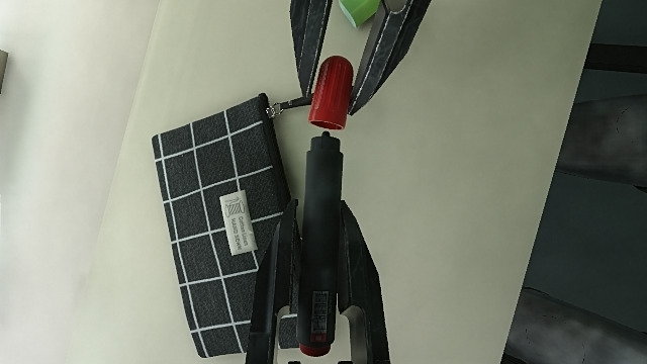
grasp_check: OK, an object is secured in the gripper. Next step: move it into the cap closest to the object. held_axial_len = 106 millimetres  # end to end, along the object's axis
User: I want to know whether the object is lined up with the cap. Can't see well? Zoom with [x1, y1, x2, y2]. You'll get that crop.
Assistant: [240, 100, 410, 270]
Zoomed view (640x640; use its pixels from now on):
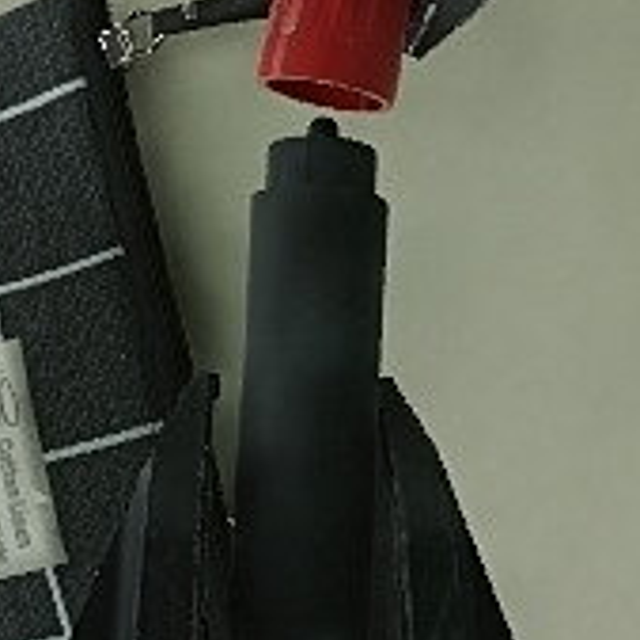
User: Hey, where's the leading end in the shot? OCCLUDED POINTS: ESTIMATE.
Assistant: (324, 116)
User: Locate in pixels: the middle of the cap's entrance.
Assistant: (324, 95)
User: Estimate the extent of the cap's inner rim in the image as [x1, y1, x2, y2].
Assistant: [265, 78, 383, 111]
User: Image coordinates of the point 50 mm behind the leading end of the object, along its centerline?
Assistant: (305, 484)
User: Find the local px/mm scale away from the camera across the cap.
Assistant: 1.4
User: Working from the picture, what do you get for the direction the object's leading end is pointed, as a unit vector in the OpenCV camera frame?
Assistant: [0.05, -0.99, 0.14]
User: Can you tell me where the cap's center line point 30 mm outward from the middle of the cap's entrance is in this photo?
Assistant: (282, 309)
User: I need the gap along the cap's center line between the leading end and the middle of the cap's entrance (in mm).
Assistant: 2.8 mm
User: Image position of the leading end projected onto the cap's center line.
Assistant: (320, 115)
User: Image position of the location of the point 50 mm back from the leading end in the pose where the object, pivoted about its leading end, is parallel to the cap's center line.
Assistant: (254, 471)
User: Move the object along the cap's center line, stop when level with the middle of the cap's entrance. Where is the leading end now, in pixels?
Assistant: (328, 96)
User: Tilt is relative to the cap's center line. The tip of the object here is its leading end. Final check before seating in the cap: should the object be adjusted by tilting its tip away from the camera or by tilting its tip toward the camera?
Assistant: It should be adjusted by tilting its tip 10° toward the camera.
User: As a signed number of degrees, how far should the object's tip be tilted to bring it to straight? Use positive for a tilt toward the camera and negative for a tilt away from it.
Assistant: +10°
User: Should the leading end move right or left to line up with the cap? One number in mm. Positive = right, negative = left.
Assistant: -0.5
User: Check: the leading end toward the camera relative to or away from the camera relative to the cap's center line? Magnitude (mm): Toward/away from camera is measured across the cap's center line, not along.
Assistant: Can't tell exactly from this view: somewhere between 9.0 mm toward and 3.0 mm away. A closer look or another angle would help.
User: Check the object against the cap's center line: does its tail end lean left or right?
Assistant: Right
